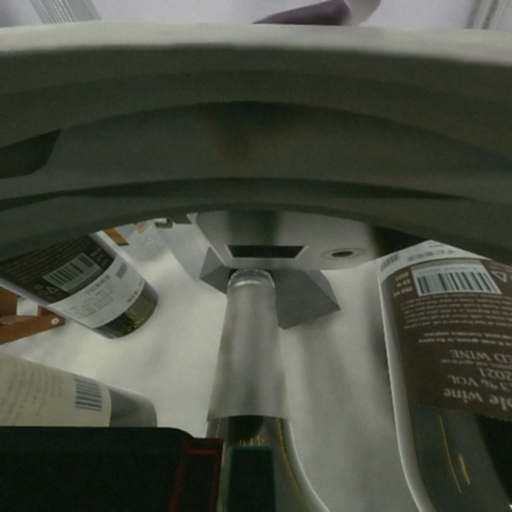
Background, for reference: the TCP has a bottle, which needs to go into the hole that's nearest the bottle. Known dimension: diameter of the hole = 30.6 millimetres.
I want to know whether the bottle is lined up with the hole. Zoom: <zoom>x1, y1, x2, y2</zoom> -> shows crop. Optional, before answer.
<zoom>160, 230, 380, 450</zoom>
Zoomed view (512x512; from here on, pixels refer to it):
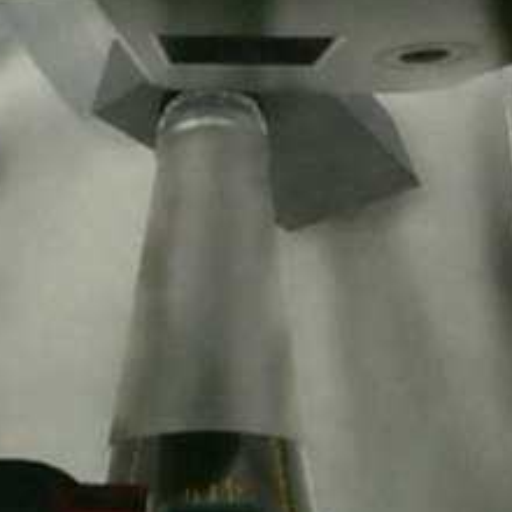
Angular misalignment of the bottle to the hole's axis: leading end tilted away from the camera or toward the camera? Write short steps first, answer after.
Leading end at [212, 120]
50 mm back along its center line: [209, 318]
If it were straight, that would be at [212, 326]
The difference has a component of 6.7 px toward the camera
At about 1.59 px/mm, that's 6.7 / 1.59 = 4.2 mm
Its back end leans asin(4.2 / 50) = 5° that way, so its leading end points away from the camera
Final answer: away
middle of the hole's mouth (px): [211, 112]
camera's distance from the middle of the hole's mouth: 11.6 cm
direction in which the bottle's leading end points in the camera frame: [-0.01, -0.61, 0.79]
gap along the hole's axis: 2.9 mm
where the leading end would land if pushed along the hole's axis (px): [212, 112]
